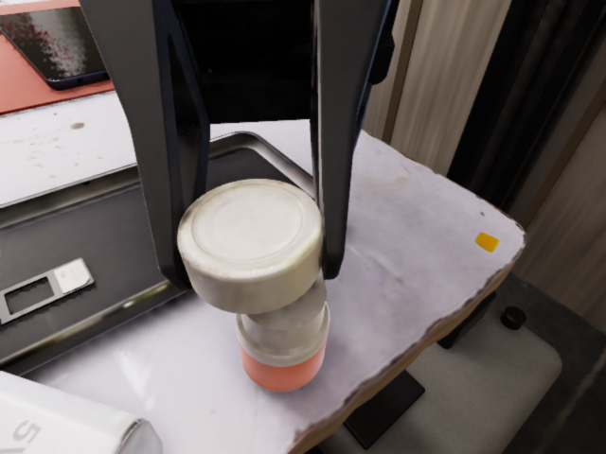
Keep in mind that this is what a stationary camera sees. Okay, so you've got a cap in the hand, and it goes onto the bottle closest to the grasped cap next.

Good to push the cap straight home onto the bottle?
No. Swing the cap's upper end 3° right, pivoting on its leading end. Shift the cap 6.6 mm right and 2.7 mm to the far side. Then guide it straight on.
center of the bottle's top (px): [282, 290]
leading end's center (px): [256, 258]
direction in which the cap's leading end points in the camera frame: [0.01, 0.74, 0.68]
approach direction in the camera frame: [-0.05, 0.73, 0.68]
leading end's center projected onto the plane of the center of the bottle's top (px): [258, 299]
